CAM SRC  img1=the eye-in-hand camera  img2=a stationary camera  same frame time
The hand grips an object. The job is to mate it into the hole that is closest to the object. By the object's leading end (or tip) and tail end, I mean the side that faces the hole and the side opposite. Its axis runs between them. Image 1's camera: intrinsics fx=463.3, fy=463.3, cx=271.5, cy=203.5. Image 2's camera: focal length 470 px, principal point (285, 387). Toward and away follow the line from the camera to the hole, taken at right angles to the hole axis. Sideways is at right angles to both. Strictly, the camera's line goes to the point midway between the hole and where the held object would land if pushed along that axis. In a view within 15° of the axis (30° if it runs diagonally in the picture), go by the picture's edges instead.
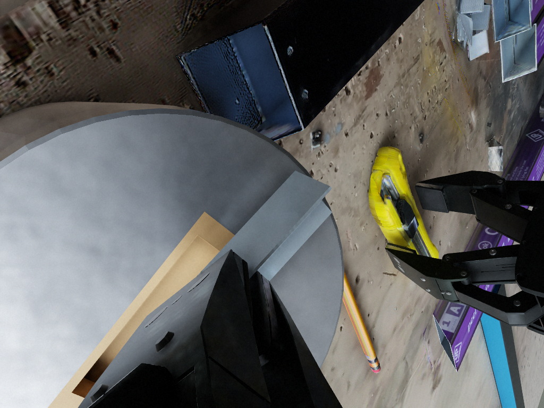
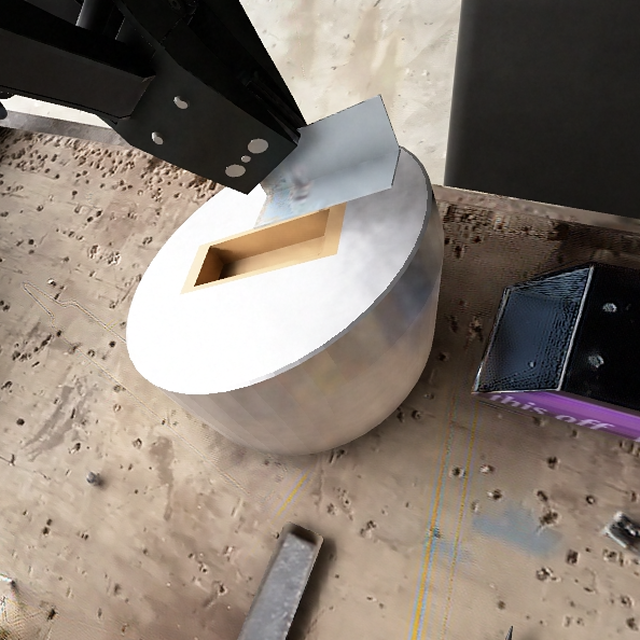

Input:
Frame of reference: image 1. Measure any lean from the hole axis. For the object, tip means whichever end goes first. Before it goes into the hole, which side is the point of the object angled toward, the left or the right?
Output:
It's angled toward the right.
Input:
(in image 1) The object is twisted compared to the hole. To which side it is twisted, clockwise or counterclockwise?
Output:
Clockwise
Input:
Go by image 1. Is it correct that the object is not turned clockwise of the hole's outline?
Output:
No
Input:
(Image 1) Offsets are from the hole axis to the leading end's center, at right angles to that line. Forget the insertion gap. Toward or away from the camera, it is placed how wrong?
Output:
Too much toward the camera
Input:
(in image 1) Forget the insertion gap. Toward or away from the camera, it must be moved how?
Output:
Away from the camera
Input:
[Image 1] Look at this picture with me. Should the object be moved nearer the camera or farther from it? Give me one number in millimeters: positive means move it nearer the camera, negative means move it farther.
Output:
-8.2 mm
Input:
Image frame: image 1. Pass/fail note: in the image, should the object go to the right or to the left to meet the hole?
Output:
To the left
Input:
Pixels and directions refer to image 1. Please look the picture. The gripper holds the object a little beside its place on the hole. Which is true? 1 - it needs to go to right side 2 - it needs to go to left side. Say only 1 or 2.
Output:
2
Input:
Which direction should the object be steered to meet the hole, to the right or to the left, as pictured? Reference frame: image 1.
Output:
It should be steered to the left.
